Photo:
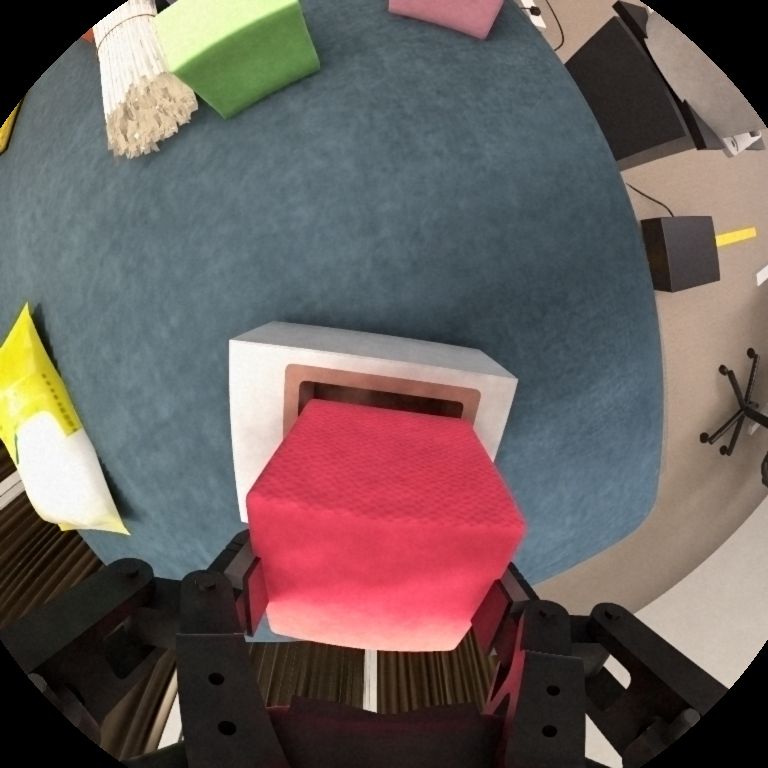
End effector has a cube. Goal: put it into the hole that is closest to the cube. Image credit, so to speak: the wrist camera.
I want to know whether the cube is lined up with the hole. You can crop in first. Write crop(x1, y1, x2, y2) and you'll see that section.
crop(230, 280, 640, 690)
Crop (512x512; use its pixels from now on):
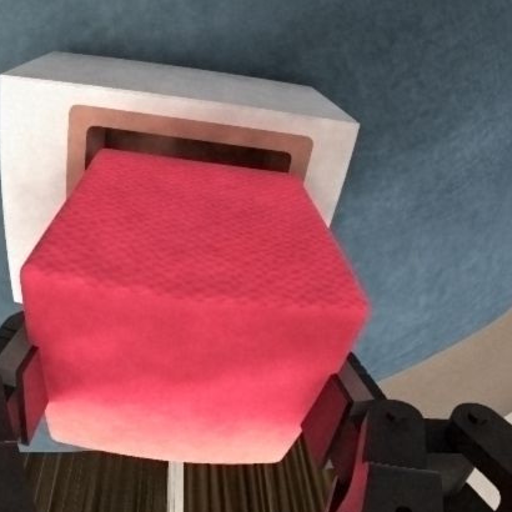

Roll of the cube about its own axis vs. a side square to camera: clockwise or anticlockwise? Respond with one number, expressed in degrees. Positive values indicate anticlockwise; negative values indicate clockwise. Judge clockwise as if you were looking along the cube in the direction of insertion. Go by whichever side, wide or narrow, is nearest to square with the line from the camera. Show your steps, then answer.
Across its leading end, its midline runs from (95, 231) to (277, 254)
Square to the camera, that would run from (96, 239) to (279, 246)
So it's rolled about 6° clockwise
=> -6

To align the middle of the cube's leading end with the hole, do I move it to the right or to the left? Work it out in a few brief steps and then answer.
Leading end at (187, 245), hole at (177, 229)
Gap along the axis ≈ 1.7 mm
Pushed straight in, it lands at (187, 242)
Its miss has a component of 10.1 px to the right
Scale that way ≈ 2.68 px/mm
Offset = 10.1 / 2.68 = 3.8 mm
=> Left

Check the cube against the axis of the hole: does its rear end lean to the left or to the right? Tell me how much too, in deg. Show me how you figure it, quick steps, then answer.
Leading end at (187, 245)
50 mm back along its center line: (183, 345)
If it were straight, that would be at (186, 347)
The difference has a component of 3.2 px to the left
At about 3.7 px/mm, that's 3.2 / 3.7 = 0.9 mm
Its rear end leans asin(0.9 / 50) = 1° that way, so its leading end points to the right
=> 1° left

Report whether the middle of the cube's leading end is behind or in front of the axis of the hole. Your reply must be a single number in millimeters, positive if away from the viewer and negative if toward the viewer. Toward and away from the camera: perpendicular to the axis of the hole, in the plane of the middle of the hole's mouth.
5.9

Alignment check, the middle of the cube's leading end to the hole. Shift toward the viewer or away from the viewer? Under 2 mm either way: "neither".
Toward

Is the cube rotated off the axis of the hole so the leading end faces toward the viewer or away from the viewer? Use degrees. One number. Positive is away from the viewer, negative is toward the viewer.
1

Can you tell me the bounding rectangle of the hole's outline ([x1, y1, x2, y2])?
[82, 124, 294, 306]

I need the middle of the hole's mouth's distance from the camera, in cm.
14.8 cm

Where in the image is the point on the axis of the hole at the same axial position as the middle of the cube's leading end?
(177, 232)
